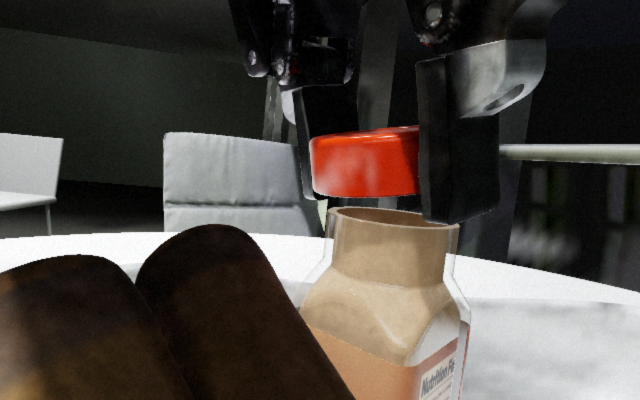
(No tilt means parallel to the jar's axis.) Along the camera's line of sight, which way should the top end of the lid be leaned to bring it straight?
Away from the camera

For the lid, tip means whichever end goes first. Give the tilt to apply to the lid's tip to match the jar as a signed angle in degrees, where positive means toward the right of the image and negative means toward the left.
-9.9°

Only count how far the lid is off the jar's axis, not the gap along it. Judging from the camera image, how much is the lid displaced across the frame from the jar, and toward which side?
2 mm toward the left
